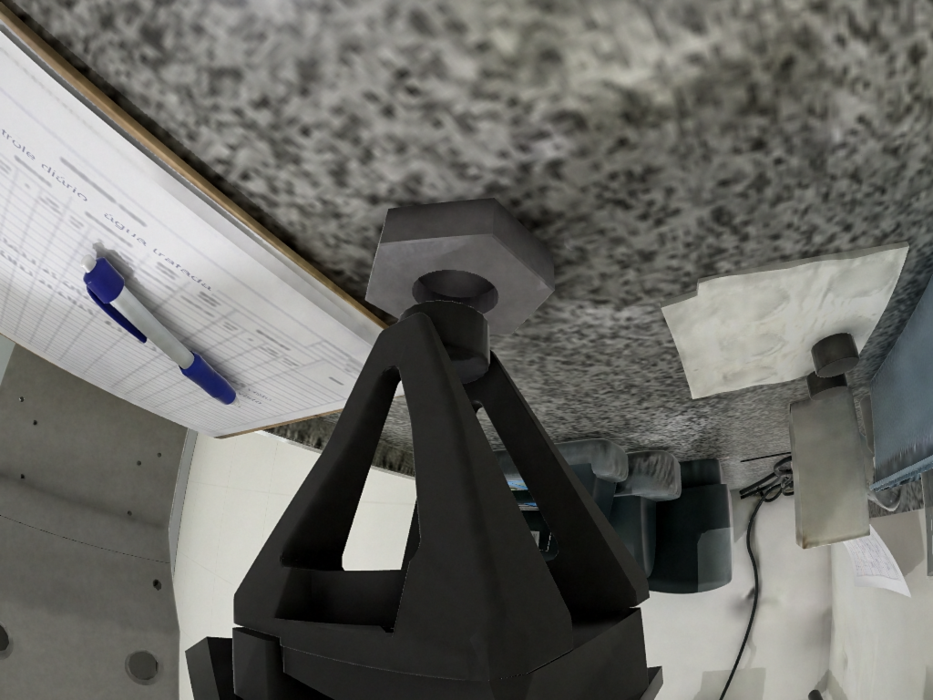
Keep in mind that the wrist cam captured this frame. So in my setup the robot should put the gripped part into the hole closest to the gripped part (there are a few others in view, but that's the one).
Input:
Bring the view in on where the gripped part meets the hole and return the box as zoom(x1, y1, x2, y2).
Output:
zoom(350, 240, 540, 430)
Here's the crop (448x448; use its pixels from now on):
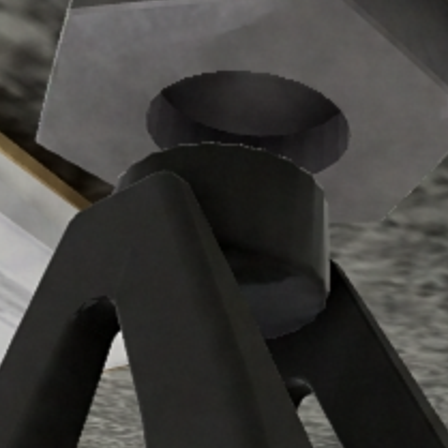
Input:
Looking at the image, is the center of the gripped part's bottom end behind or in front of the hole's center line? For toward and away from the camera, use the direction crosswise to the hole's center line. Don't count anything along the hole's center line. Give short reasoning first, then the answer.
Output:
Leading end at (220, 200), hole at (247, 131)
Gap along the axis ≈ 15.2 mm
Pushed straight in, it lands at (231, 94)
Its miss has a component of 35.4 px toward the viewer
Scale that way ≈ 4.38 px/mm
Offset = 35.4 / 4.38 = 8.1 mm
Answer: In front
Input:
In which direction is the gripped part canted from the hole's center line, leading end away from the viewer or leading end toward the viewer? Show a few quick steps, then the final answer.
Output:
If it were straight, the gripped part would be seen about 61° from end-on
It's seen about 58° from end-on
Its rear end leans 61 - 58 = 3° toward the viewer, so its leading end points away from the viewer
Answer: Away
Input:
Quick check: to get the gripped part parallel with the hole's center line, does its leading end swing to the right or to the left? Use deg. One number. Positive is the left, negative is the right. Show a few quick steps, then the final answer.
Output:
Leading end at (220, 200)
10 mm back along its center line: (216, 276)
If it were straight, that would be at (211, 278)
The difference has a component of 4.1 px to the right
At about 8.95 px/mm, that's 4.1 / 8.95 = 0.5 mm
Its rear end leans asin(0.5 / 10) = 3° that way, so its leading end points to the left
Answer: -3
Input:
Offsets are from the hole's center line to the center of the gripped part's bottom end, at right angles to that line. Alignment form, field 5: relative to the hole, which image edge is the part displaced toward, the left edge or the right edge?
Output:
Left edge
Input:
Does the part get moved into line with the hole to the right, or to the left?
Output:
right
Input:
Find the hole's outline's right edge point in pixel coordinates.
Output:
(350, 142)
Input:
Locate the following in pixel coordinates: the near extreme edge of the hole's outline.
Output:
(255, 70)
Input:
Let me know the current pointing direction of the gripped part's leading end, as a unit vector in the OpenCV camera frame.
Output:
[0.02, -0.87, 0.48]
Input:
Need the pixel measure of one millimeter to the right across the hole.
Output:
7.6
